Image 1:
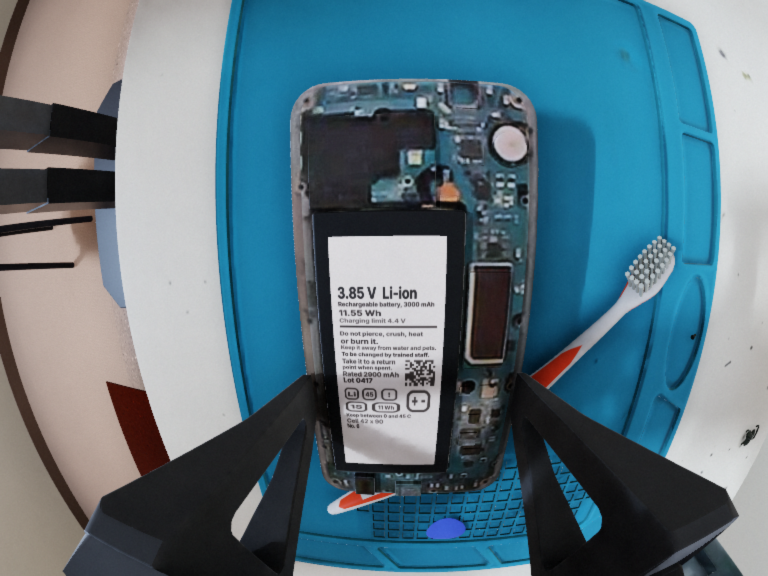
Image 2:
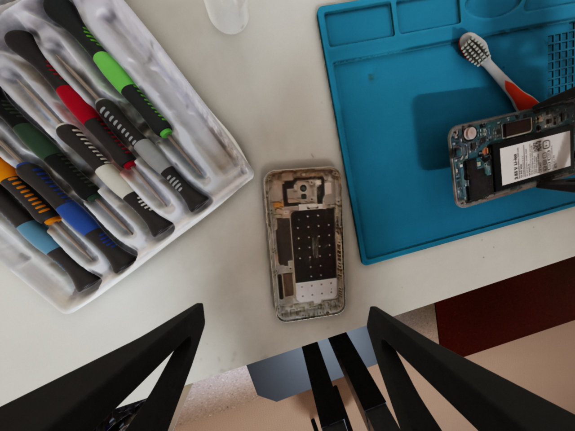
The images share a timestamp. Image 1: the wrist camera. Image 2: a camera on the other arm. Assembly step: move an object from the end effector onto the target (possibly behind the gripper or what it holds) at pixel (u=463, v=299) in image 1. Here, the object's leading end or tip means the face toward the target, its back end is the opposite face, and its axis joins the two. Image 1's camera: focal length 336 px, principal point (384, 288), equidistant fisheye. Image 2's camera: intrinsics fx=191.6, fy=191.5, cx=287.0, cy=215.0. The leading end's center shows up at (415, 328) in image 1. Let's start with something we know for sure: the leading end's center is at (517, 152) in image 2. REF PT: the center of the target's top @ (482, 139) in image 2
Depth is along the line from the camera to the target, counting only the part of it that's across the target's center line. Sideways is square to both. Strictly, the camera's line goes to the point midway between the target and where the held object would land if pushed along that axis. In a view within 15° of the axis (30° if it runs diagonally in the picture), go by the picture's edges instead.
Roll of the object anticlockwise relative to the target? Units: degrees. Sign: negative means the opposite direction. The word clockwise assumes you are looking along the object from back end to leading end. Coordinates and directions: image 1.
1

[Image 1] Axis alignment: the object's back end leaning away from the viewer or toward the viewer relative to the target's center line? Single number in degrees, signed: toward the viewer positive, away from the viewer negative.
-3

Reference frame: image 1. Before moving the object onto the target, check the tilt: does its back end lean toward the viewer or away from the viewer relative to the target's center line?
away

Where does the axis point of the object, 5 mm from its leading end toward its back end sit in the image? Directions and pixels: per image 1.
(416, 334)

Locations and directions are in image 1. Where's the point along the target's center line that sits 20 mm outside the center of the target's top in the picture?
(473, 314)

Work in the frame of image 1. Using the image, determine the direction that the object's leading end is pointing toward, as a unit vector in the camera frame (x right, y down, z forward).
[0.06, -0.26, 0.96]

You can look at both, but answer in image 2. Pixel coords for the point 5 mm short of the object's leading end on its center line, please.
(525, 151)

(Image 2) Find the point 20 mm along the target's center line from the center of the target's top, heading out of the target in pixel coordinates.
(507, 133)

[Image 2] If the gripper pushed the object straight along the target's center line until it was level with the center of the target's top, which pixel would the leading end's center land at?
(486, 156)

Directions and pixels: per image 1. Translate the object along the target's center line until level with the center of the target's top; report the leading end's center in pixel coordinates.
(414, 306)
